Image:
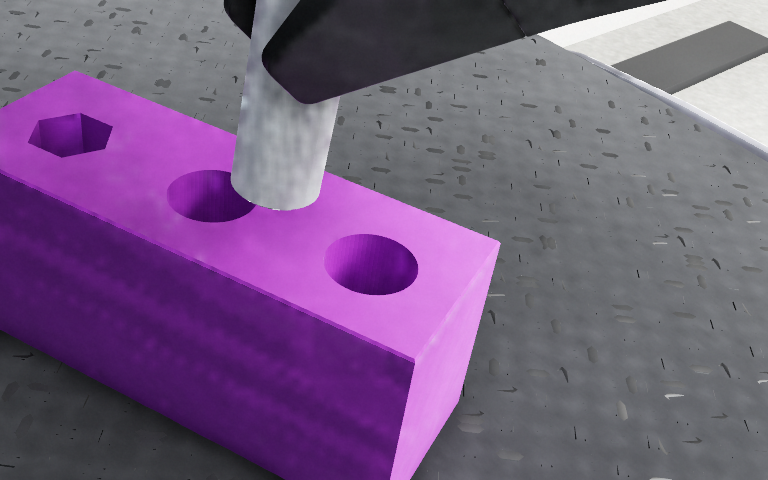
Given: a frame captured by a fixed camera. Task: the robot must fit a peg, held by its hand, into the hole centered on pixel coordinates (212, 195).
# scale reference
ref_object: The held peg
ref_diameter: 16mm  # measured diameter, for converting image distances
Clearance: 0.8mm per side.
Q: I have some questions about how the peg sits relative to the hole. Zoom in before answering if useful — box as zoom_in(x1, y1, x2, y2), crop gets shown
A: zoom_in(100, 0, 510, 410)
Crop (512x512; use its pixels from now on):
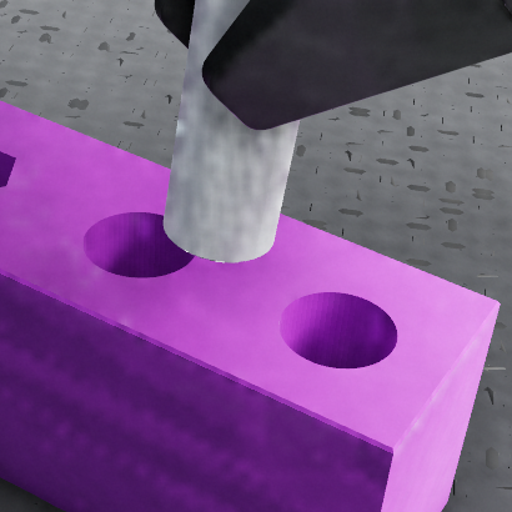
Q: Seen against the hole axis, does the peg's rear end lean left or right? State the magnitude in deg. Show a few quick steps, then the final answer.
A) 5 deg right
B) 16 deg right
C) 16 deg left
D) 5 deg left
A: Bottom at (218, 232)
10 mm back along its center line: (229, 172)
If it were straight, that would be at (222, 173)
The difference has a component of 6.6 px right
At about 7.24 px/mm, that's 6.6 / 7.24 = 0.9 mm
Its rear end leans asin(0.9 / 10) = 5° that way, so its bottom points left
Answer: A
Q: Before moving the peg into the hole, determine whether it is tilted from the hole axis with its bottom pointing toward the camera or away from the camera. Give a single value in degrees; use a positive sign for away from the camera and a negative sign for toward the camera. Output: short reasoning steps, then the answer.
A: If it were straight, the peg would be seen about 55° from end-on
It's seen about 57° from end-on
Its rear end leans 57 - 55 = 2° away from the camera, so its bottom points toward the camera
Answer: -2
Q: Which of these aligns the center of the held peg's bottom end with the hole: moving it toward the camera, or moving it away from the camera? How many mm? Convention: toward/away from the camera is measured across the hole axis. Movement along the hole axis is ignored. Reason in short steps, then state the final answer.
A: Bottom at (218, 232), hole at (140, 243)
Gap along the axis ≈ 10.7 mm
Pushed straight in, it lands at (214, 291)
Its miss has a component of 44.0 px toward the camera
Scale that way ≈ 3.91 px/mm
Offset = 44.0 / 3.91 = 11.3 mm
Answer: away, 11.3 mm
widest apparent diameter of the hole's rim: 114 px
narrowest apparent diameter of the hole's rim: 65 px
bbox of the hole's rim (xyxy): [82, 212, 197, 277]
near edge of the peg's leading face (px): (219, 264)
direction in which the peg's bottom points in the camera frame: [-0.22, 0.80, 0.56]
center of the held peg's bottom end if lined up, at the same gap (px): (141, 185)
